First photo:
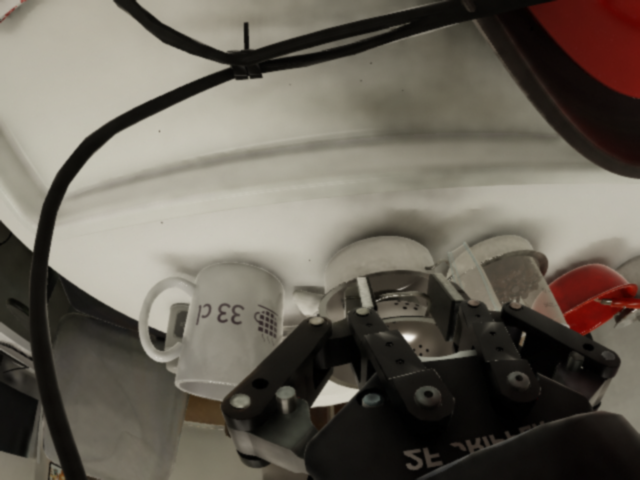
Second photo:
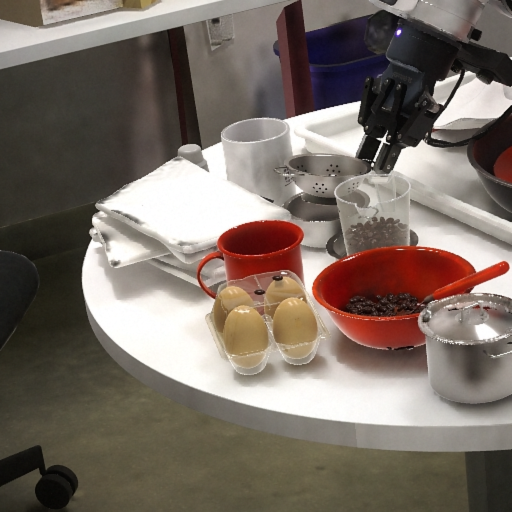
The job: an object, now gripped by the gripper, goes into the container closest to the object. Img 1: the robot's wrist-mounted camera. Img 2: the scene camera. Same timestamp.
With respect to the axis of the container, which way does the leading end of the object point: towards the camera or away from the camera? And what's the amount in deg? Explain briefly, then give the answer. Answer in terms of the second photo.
If it were straight, the object would be seen about 67° from end-on
It's seen about 74° from end-on
Its back end leans 74 - 67 = 7° away from the camera, so its leading end points towards the camera
Answer: Towards, 7°
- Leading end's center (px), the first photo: x=384, y=314
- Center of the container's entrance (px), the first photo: x=384, y=307
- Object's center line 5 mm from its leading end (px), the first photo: x=384, y=319
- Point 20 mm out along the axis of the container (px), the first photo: x=387, y=331
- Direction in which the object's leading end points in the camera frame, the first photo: [0.02, -0.63, 0.78]
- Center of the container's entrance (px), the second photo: x=326, y=203
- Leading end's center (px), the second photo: x=325, y=198
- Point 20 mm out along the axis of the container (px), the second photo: x=324, y=187
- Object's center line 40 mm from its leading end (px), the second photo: x=327, y=165
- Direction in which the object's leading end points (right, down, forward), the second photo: [-0.05, 0.95, 0.31]
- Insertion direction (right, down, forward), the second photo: [0.12, 0.90, 0.42]
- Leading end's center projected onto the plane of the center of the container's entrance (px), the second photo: x=325, y=203
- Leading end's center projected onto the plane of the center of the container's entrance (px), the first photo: x=383, y=307
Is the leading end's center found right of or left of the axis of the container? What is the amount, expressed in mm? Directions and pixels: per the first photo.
Left, 0.8 mm
